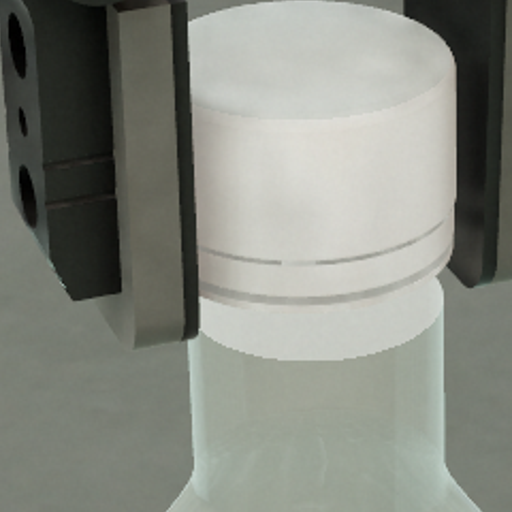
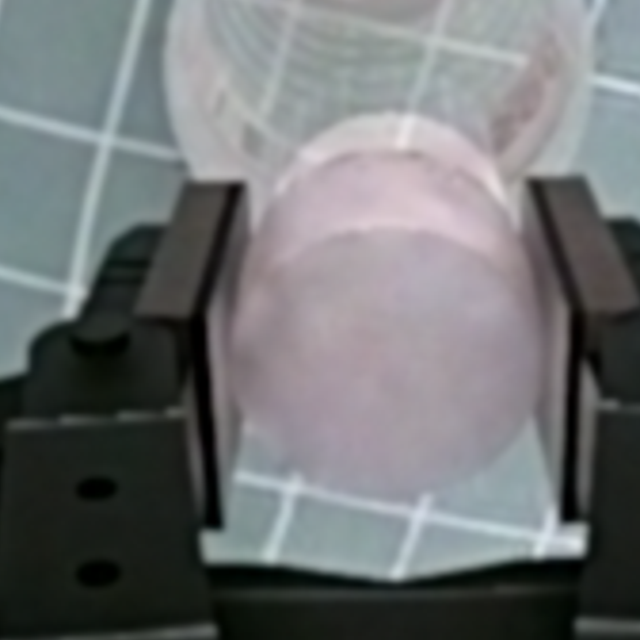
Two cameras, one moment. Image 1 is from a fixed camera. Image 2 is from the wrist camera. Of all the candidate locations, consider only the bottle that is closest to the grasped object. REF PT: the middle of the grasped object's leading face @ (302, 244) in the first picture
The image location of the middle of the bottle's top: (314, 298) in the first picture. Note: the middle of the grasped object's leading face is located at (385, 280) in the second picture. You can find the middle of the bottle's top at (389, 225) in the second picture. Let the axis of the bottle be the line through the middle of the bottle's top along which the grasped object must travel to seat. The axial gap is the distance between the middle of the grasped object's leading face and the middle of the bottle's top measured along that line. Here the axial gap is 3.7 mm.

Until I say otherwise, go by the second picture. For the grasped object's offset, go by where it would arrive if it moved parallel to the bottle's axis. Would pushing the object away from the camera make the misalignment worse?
Yes
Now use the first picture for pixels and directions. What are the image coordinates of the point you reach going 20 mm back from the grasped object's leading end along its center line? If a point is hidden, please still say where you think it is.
(300, 63)
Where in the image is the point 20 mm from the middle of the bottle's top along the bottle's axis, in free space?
(310, 118)
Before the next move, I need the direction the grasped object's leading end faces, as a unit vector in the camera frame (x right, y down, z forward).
[0.02, 0.89, 0.45]
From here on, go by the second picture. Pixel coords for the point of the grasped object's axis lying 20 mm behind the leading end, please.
(387, 367)
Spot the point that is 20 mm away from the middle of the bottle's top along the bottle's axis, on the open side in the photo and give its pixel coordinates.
(394, 304)
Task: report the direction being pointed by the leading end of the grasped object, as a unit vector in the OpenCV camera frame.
[-0.03, -0.26, 0.96]
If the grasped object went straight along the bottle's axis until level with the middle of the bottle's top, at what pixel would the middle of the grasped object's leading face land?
(385, 266)
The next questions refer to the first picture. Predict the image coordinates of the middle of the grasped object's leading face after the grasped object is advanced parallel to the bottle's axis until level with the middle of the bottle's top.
(303, 276)
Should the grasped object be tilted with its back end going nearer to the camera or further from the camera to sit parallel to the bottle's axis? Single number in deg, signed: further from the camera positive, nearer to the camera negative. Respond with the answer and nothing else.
0
